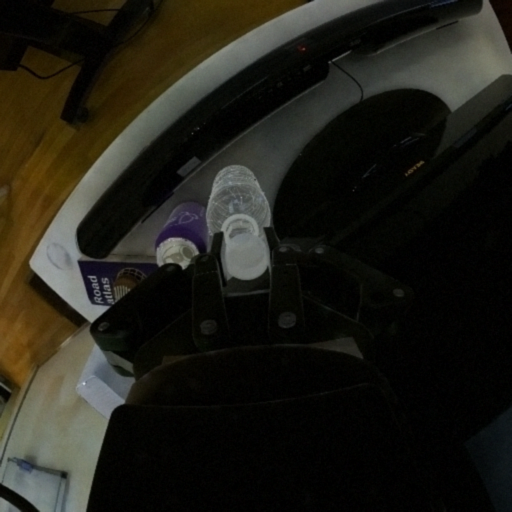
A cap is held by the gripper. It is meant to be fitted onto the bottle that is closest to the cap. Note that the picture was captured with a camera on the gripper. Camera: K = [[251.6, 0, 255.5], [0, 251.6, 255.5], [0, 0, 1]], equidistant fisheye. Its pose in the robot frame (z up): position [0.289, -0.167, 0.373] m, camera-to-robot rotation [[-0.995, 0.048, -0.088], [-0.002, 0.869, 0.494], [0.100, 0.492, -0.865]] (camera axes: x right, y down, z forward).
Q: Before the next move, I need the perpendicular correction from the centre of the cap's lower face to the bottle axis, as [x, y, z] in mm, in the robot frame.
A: [2.2, 3.6, 0.0]
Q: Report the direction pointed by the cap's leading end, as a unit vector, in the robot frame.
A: [-0.04, 0.04, -1.00]
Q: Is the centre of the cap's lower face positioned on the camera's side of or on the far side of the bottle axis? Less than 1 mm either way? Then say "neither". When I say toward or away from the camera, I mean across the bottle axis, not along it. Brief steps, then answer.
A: Leading end at (246, 252), bottle at (240, 238)
Gap along the axis ≈ 30.4 mm
Pushed straight on, it lands at (243, 234)
Its miss has a component of 3.8 px towards the camera
Scale that way ≈ 1.13 px/mm
Offset = 3.8 / 1.13 = 3.4 mm
Final answer: Camera's side
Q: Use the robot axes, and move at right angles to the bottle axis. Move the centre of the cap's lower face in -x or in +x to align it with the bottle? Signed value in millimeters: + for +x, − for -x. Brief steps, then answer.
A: Move right ≈ -2.5 mm, along [-1.00, -0.09, 0.00]
Move away from the camera ≈ 3.4 mm, along [-0.09, 1.00, 0.00]
x: -2.5 × -1.0 + 3.4 × -0.09 = 2.2 mm
Final answer: 2.2
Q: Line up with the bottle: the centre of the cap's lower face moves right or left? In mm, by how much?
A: 2.5 mm left
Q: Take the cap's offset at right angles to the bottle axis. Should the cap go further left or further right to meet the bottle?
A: left
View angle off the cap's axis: 27 deg
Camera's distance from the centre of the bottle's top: 20.2 cm
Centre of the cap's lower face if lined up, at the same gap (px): (243, 257)
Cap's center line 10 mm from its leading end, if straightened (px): (247, 259)
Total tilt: 3 deg
